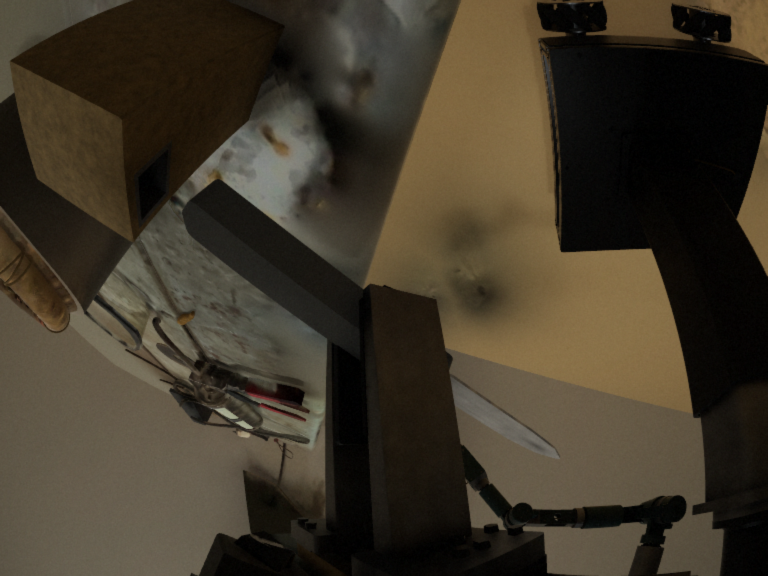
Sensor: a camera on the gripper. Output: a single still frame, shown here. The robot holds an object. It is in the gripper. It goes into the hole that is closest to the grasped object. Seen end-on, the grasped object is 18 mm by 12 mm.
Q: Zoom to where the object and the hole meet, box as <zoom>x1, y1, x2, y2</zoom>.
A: <zoom>100, 30, 410, 340</zoom>
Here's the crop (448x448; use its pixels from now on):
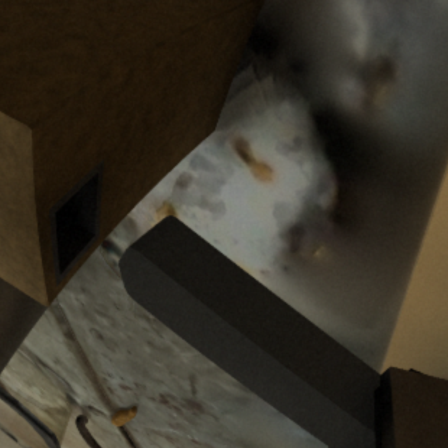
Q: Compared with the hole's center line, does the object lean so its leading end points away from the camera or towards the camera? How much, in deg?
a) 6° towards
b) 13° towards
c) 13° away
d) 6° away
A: d
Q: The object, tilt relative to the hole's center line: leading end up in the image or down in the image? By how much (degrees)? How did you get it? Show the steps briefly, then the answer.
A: Leading end at [137, 246]
50 mm back along its center line: [316, 385]
If it were straight, that would be at [332, 355]
The difference has a component of 33.1 px down in the image
At about 4.65 px/mm, that's 33.1 / 4.65 = 7.1 mm
Its back end leans asin(7.1 / 50) = 8° that way, so its leading end points up in the image
Answer: 8° up
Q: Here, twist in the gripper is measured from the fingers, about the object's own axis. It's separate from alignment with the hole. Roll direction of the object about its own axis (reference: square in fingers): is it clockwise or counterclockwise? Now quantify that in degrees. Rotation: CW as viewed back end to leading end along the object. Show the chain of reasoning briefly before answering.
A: Across its leading end, its midline runs from [118, 263] to [155, 231]
Square in the fingers, that would run from [118, 262] to [155, 232]
So it's rolled about 2° counterclockwise
Answer: 2° counterclockwise
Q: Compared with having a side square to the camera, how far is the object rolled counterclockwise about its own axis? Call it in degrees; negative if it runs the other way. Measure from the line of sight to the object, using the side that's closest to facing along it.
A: -31
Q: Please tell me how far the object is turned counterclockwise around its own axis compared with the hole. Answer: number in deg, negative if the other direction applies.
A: 1
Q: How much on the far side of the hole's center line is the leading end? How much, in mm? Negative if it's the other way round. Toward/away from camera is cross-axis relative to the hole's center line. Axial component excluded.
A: 11.3
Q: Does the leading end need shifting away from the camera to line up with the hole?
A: no
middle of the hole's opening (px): [77, 225]
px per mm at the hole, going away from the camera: 2.0
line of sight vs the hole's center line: 65°
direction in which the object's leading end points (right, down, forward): [-0.78, -0.59, -0.20]
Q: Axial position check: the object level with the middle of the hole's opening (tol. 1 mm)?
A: no
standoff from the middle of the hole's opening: 10.6 mm
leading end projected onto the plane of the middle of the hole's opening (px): [100, 225]
